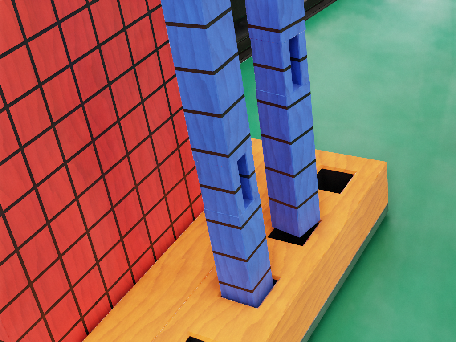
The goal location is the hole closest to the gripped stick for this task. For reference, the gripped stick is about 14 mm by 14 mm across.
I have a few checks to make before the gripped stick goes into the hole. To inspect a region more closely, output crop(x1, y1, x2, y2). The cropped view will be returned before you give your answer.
crop(240, 120, 400, 280)
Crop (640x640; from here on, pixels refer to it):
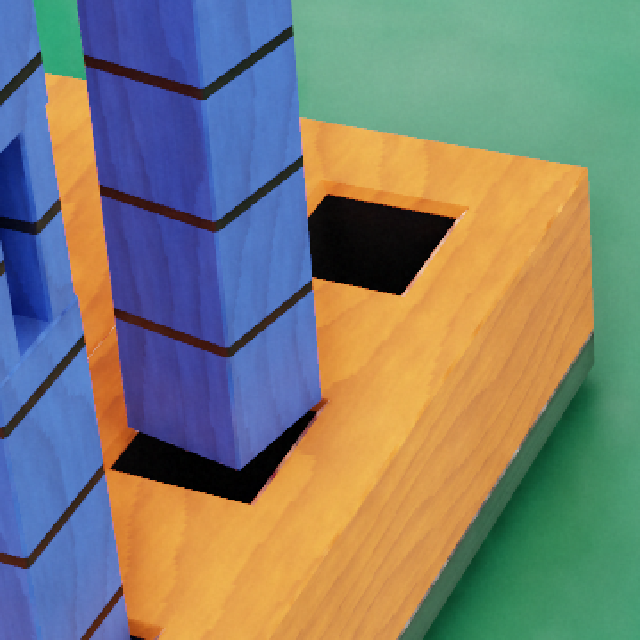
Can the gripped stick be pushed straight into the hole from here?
Not yet. Swing the gripped stick's upper end 2° toward the camera, pivoting on its lower end. Turn it 10° counterclockwise, as seen from its upper end. Move the gripped stick 1.4 mm left and 1.6 mm toward the camera. Then slide it straight in.
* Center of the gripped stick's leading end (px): [224, 414]
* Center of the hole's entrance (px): [212, 432]
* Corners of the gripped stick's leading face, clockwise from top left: [125, 428], [210, 359], [323, 400], [239, 473]
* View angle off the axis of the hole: 52°
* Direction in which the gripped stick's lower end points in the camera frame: [0.13, 0.85, 0.51]
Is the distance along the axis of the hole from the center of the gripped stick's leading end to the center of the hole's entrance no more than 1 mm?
Yes
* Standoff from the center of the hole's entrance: 0.9 mm
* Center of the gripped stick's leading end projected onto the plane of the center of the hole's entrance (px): [225, 421]
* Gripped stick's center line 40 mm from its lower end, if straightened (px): [182, 71]
